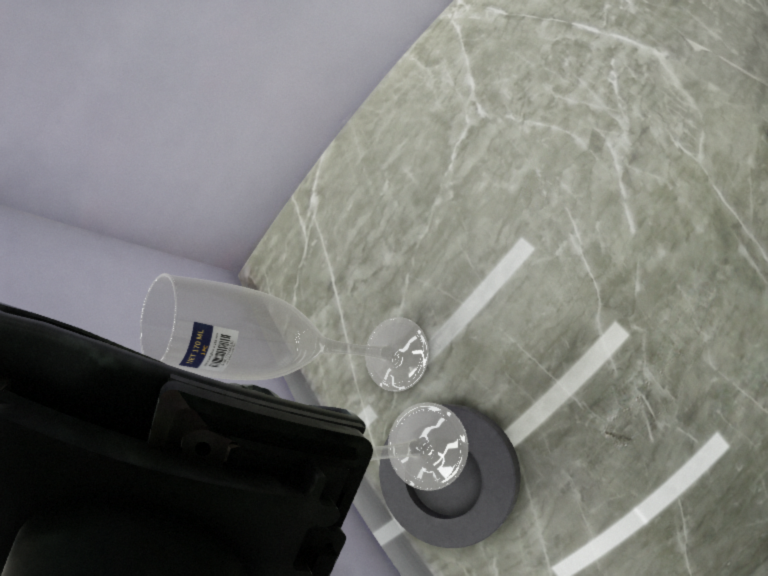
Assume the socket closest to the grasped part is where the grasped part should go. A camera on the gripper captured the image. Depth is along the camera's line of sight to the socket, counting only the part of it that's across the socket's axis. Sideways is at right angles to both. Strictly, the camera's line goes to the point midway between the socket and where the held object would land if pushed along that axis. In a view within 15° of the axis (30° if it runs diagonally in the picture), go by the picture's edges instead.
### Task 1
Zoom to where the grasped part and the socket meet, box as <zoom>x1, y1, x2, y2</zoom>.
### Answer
<zoom>300, 310, 540, 550</zoom>
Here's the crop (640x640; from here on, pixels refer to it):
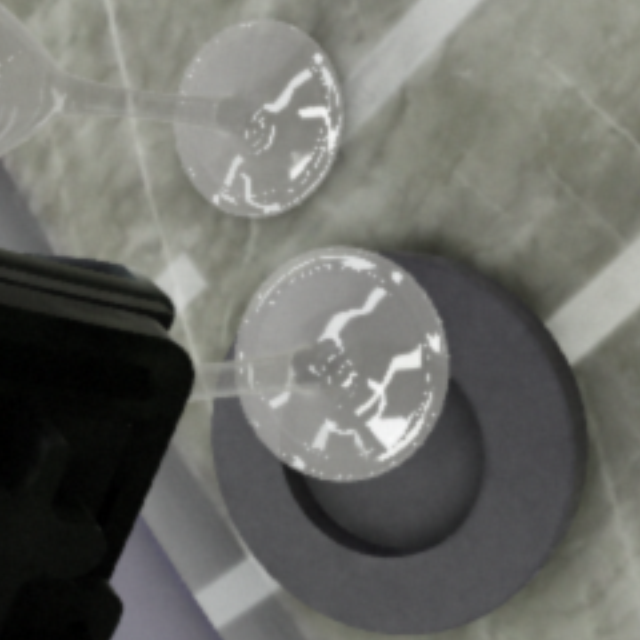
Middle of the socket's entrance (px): (377, 451)
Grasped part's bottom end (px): (338, 364)
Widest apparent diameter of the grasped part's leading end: 233 px
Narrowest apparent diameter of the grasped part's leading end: 211 px
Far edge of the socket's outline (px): (286, 482)
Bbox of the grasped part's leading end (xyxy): [238, 247, 450, 480]
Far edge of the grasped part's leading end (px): (244, 401)
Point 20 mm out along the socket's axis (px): (345, 466)
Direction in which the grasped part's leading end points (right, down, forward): [0.56, 0.27, 0.78]
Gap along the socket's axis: 22.6 mm
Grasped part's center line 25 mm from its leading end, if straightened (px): (292, 377)
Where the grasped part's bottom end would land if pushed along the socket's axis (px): (375, 353)
